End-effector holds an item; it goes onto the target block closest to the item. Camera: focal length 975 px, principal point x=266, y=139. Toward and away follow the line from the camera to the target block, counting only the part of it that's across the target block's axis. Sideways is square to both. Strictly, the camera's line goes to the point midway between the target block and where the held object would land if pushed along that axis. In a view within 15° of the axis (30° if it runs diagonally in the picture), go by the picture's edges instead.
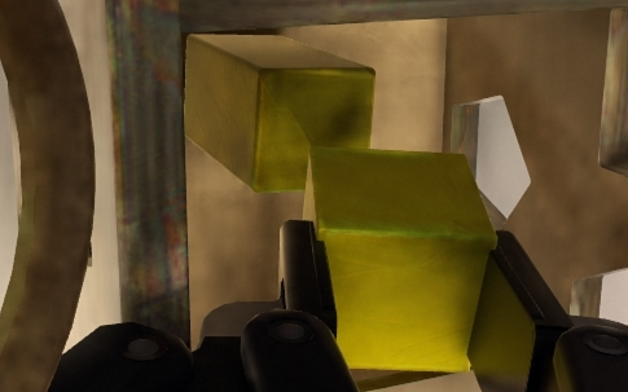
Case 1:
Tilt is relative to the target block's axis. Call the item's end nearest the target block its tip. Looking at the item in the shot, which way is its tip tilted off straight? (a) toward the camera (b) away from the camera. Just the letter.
b
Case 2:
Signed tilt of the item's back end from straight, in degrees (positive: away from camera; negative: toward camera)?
-9°
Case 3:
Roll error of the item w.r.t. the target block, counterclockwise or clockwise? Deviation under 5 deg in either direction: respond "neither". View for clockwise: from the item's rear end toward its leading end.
neither
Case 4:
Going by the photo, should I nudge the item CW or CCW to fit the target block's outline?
Nudge it 3° CW.
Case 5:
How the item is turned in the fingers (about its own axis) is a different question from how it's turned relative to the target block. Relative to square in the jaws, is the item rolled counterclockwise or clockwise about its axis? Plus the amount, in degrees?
Counterclockwise, 1 deg
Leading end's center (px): x=378, y=213
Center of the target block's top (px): x=316, y=131
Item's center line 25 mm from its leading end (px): x=395, y=294
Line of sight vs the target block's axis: 27 deg
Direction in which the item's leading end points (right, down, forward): [-0.01, -0.48, 0.88]
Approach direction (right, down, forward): [-0.36, -0.23, 0.91]
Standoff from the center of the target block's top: 39.4 mm
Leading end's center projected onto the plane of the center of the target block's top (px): x=299, y=162
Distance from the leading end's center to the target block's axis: 8.2 mm
